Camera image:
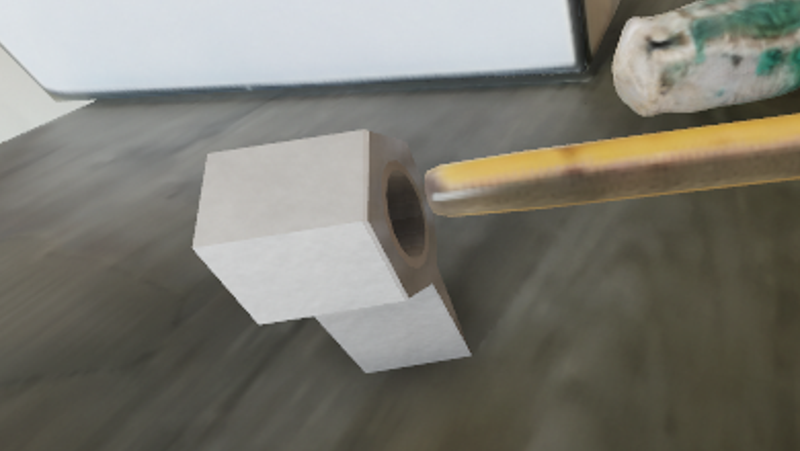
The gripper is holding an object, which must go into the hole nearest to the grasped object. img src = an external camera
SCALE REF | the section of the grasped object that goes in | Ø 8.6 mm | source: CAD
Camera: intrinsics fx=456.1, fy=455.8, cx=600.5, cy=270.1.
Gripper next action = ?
Move the object 2.7 mm toward the bottom of the picture and 6.1 mm away from the viewer. Then guide it straight in.
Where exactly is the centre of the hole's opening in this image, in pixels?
x=407, y=215
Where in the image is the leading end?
x=432, y=192
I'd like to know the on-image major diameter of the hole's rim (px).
91 px
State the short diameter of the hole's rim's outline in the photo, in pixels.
33 px
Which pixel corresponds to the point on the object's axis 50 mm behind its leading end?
x=762, y=151
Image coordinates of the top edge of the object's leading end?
x=427, y=167
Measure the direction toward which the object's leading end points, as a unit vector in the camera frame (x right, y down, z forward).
[-0.99, 0.13, -0.05]
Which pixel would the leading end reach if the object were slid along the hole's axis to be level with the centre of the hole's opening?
x=388, y=199
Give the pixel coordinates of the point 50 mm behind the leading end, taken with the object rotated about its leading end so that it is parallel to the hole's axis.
x=764, y=140
